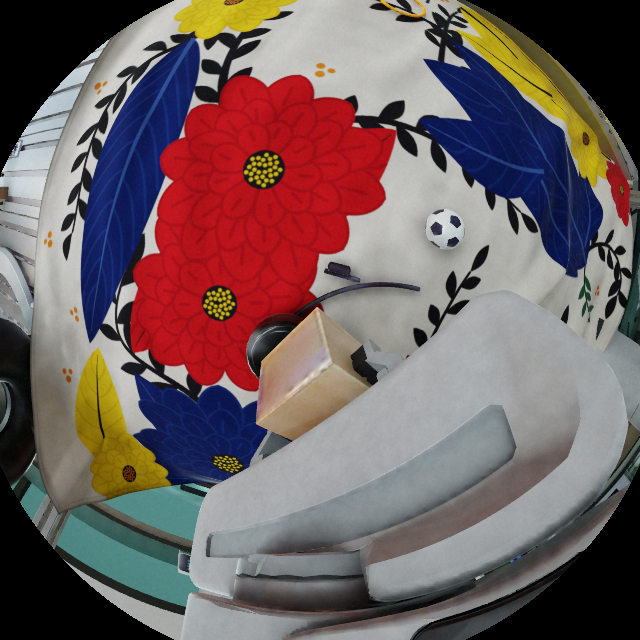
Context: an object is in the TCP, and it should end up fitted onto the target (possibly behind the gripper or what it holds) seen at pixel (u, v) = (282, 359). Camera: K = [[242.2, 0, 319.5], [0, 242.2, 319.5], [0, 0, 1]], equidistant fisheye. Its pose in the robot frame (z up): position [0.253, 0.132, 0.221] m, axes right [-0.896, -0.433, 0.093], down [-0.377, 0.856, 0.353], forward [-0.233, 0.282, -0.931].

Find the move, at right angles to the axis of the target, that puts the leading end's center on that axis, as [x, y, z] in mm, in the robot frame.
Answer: [20.7, 18.0, 0.0]
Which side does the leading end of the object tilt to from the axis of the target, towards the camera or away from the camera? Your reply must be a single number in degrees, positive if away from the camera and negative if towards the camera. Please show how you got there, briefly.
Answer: Leading end at [317, 357]
50 mm back along its center line: [327, 409]
If it were straight, that would be at [325, 400]
The difference has a component of 9.2 px away from the camera
At about 1.3 px/mm, that's 9.2 / 1.3 = 7.1 mm
Its back end leans asin(7.1 / 50) = 8° that way, so its leading end points towards the camera
Answer: -8
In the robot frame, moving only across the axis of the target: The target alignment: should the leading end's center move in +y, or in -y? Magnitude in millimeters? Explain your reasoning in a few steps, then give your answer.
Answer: Move right ≈ -26.4 mm, along [-0.90, -0.43, 0.00]
Move away from the camera ≈ 7.3 mm, along [-0.43, 0.90, 0.00]
y: -26.4 × -0.43 + 7.3 × 0.9 = 17.9 mm
Answer: +y, 17.9 mm
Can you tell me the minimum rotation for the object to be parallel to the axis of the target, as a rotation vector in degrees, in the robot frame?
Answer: [6, 5, 0]
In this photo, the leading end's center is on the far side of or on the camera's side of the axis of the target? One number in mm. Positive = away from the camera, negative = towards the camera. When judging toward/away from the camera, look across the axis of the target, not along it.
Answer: -7.3
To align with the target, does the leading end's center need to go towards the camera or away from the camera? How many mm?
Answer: away, 7.3 mm
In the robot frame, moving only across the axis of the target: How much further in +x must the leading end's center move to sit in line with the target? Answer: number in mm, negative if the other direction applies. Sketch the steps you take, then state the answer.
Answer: Move right ≈ -26.4 mm, along [-0.90, -0.43, 0.00]
Move away from the camera ≈ 7.3 mm, along [-0.43, 0.90, 0.00]
x: -26.4 × -0.9 + 7.3 × -0.43 = 20.6 mm
Answer: 20.6
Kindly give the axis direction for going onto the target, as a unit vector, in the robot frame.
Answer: [0.00, 0.00, -1.00]
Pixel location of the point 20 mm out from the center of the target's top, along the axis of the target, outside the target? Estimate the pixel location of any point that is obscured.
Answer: [281, 373]
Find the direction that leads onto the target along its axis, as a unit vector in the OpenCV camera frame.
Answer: [-0.09, -0.35, 0.93]
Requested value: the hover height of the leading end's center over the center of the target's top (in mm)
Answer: 11.7 mm
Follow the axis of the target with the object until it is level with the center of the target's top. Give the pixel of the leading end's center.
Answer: [316, 350]
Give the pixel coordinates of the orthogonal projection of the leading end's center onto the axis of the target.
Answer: [282, 367]
